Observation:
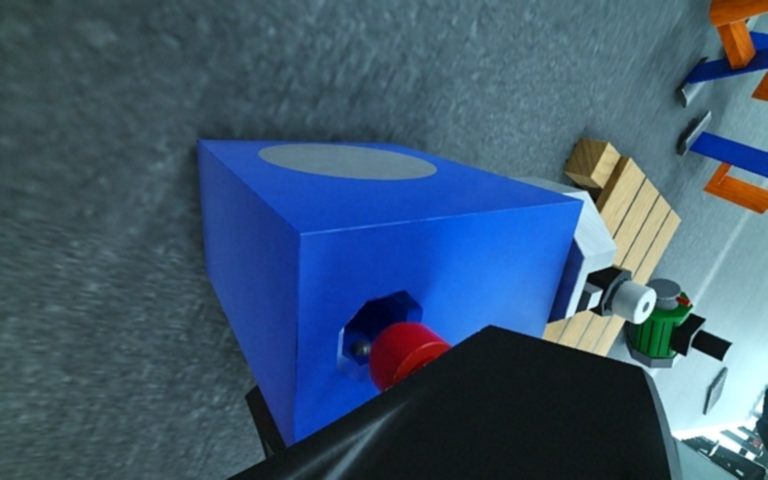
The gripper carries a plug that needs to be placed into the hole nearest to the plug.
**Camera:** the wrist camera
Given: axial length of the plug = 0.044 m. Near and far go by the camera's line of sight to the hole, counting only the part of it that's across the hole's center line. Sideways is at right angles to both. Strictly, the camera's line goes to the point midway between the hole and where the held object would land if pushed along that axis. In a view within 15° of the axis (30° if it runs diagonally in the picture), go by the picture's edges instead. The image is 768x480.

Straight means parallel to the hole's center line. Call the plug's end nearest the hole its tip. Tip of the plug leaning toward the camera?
No
